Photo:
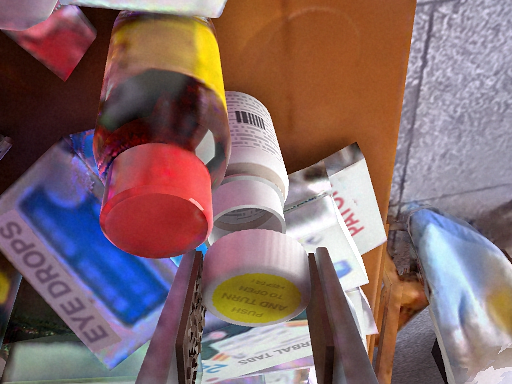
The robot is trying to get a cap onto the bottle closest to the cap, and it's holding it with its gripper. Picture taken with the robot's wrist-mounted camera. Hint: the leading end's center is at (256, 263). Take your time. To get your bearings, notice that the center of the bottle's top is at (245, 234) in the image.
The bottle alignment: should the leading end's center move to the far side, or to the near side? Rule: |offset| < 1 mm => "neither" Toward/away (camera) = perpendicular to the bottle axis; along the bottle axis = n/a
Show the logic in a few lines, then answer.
Leading end at (256, 263), bottle at (245, 234)
Gap along the axis ≈ 12.3 mm
Pushed straight on, it lands at (251, 237)
Its miss has a component of 4.6 px to the far side
Scale that way ≈ 1.74 px/mm
Offset = 4.6 / 1.74 = 2.6 mm
Final answer: Near side
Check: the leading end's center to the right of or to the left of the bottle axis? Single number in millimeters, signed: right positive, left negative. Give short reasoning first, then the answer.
Leading end at (256, 263), bottle at (245, 234)
Gap along the axis ≈ 12.3 mm
Pushed straight on, it lands at (251, 237)
Its miss has a component of 5.4 px right
Scale that way ≈ 2.67 px/mm
Offset = 5.4 / 2.67 = 2.0 mm
Final answer: 2.0
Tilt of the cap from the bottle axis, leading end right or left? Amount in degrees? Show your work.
Leading end at (256, 263)
10 mm back along its center line: (256, 287)
If it were straight, that would be at (260, 286)
The difference has a component of 3.7 px left
At about 2.92 px/mm, that's 3.7 / 2.92 = 1.3 mm
Its rear end leans asin(1.3 / 10) = 7° that way, so its leading end points right
Final answer: 7 deg right
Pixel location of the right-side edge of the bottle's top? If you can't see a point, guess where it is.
(286, 226)
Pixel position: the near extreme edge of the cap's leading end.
(250, 229)
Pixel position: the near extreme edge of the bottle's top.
(240, 205)
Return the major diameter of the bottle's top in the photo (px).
83
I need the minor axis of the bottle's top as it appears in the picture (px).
54
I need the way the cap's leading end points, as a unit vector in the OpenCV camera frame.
[-0.01, -0.69, 0.72]
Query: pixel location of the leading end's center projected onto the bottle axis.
(249, 260)
